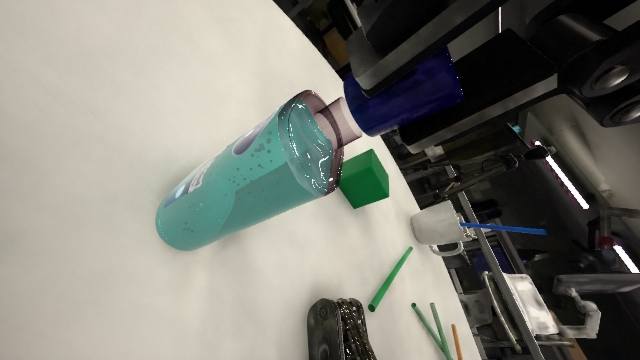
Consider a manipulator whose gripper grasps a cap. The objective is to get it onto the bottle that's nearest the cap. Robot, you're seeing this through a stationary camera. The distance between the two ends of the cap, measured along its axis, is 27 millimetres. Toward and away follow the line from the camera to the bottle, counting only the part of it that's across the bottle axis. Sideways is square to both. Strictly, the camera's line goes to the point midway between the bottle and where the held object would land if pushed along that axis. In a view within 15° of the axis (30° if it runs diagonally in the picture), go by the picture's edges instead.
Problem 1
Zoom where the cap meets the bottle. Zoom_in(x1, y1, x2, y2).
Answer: zoom_in(270, 0, 490, 220)
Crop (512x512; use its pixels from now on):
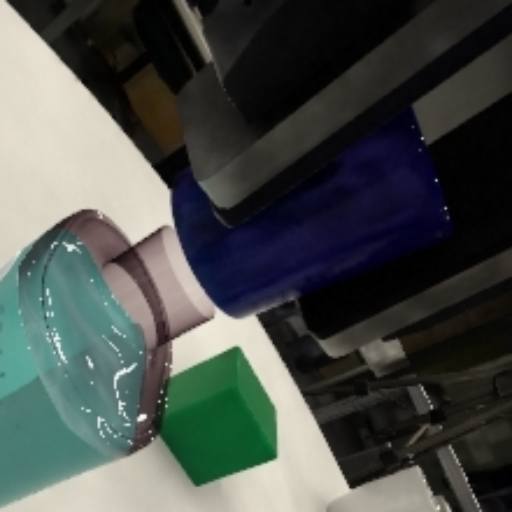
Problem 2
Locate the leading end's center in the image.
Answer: [213, 247]
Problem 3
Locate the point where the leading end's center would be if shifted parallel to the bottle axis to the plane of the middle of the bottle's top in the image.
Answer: [129, 296]
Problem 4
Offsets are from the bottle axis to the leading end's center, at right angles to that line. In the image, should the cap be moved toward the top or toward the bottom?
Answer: Bottom
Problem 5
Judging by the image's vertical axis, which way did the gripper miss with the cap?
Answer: Up
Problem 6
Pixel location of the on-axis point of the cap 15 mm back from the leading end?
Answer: [317, 192]
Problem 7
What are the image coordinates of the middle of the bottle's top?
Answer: [131, 306]
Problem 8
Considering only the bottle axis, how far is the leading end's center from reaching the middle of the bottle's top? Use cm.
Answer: 1.48 cm
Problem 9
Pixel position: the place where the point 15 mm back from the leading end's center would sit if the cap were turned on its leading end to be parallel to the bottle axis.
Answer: [317, 186]
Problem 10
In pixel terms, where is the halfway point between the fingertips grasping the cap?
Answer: [250, 242]
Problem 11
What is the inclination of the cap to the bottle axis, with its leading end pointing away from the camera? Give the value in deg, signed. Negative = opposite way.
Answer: +9
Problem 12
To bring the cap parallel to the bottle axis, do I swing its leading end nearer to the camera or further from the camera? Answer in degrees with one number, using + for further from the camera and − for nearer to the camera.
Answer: -9
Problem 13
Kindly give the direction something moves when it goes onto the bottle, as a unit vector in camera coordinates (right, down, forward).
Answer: [-0.80, 0.37, 0.47]
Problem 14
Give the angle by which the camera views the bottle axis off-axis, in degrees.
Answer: 69
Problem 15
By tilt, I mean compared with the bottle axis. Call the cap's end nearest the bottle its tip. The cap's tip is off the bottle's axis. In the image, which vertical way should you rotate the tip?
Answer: Down
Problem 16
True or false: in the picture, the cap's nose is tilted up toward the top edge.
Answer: True
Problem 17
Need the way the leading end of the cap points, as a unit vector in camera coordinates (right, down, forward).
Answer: [-0.76, 0.26, 0.60]
